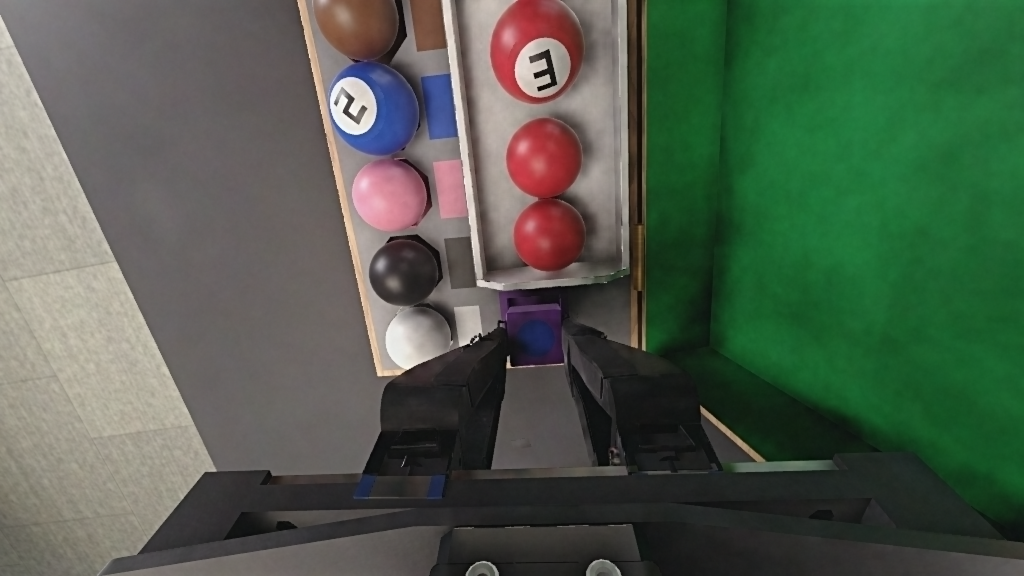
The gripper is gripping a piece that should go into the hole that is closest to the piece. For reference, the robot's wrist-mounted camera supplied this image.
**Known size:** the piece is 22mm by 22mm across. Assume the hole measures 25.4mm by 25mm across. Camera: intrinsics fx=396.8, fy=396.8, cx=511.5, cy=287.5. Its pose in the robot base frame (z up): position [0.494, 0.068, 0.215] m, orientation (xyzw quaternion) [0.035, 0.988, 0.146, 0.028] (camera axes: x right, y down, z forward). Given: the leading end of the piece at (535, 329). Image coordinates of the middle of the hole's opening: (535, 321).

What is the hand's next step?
Swing the piece's back end 13° farther from the camera, pivoting on its leading end. Then push it straight in.
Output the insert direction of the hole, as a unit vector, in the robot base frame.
[0.00, 0.00, -1.00]
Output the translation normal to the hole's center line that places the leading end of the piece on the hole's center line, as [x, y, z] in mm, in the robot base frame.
[0.1, 0.2, 0.0]
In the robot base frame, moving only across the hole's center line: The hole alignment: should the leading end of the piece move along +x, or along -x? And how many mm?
+x, 0.1 mm
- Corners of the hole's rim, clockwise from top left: (506, 298), (560, 294), (563, 344), (510, 346)
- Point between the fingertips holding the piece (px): (535, 325)
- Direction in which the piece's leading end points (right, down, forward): [0.06, -0.07, 1.00]
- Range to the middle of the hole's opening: 19.0 cm
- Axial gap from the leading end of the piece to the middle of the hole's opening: 9.9 mm
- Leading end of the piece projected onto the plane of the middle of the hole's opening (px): (535, 320)
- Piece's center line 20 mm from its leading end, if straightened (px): (536, 348)
